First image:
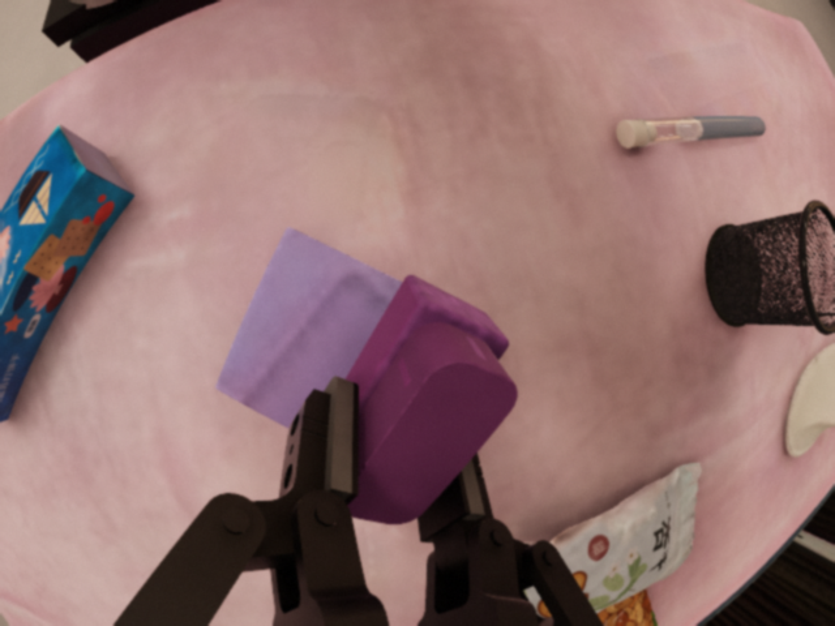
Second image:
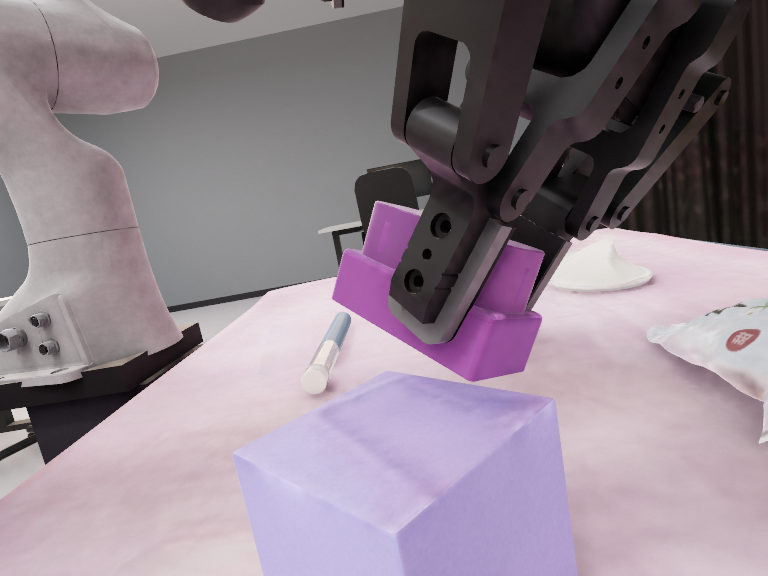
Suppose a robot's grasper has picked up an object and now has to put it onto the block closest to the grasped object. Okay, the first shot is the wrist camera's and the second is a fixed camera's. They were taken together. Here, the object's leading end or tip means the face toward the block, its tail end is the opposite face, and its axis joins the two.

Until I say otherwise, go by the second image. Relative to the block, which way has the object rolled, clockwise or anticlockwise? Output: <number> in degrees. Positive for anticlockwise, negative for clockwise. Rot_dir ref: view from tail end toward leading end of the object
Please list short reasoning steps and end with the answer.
Across its leading end, its midline runs from (360, 298) to (500, 376)
Matched to the block, that would run from (359, 298) to (501, 376)
So it's rolled about 1° clockwise
=> -1
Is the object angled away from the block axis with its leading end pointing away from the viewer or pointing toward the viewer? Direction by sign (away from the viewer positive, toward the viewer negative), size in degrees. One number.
4
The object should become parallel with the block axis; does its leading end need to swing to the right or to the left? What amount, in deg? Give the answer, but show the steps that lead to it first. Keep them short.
Leading end at (421, 332)
10 mm back along its center line: (430, 304)
If it were straight, that would be at (416, 303)
The difference has a component of 13.3 px to the right
At about 3.08 px/mm, that's 13.3 / 3.08 = 4.3 mm
Its tail end leans asin(4.3 / 10) = 25° that way, so its leading end points to the left
=> Right, 25°
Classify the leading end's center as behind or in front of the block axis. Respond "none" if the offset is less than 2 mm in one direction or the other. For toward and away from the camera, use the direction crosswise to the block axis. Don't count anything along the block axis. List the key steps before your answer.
Leading end at (421, 332), block at (390, 424)
Gap along the axis ≈ 19.9 mm
Pushed straight on, it lands at (431, 388)
Its miss has a component of 27.7 px away from the viewer
Scale that way ≈ 1.33 px/mm
Offset = 27.7 / 1.33 = 20.8 mm
=> Behind
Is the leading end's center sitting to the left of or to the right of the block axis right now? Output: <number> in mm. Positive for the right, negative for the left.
14.5
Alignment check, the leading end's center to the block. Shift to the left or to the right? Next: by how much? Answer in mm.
Left, 14.5 mm
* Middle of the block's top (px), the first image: (326, 350)
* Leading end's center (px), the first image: (398, 375)
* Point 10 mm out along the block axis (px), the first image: (323, 352)
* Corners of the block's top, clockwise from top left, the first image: (286, 224), (450, 304), (371, 468), (212, 391)
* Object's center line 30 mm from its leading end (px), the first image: (418, 440)
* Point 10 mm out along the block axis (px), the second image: (384, 392)
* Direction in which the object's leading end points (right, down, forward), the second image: [-0.26, 0.94, 0.22]
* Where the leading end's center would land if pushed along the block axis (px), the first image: (393, 367)
